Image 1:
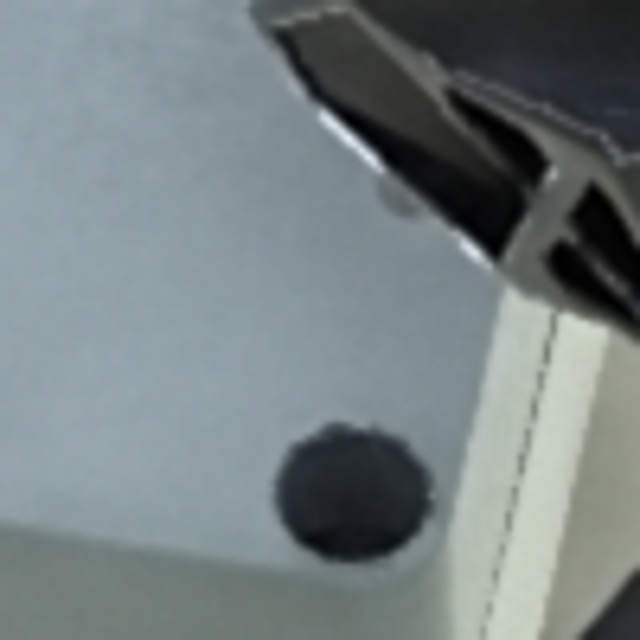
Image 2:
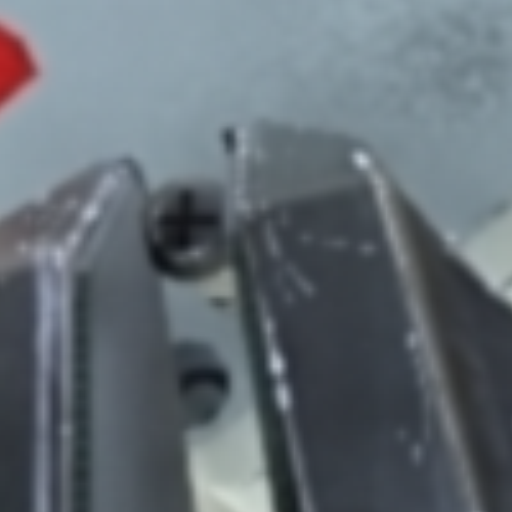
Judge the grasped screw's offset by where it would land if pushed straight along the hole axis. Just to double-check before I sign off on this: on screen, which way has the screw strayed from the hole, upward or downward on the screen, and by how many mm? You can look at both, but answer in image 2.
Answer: Upward, 3.2 mm

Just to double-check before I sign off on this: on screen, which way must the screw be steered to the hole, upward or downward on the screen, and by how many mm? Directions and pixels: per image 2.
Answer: Downward, 3.2 mm

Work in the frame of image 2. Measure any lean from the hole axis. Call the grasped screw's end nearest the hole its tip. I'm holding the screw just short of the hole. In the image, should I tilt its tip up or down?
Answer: Down

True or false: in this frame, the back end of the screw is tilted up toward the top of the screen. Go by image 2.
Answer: False

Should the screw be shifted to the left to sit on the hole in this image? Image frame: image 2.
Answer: Yes
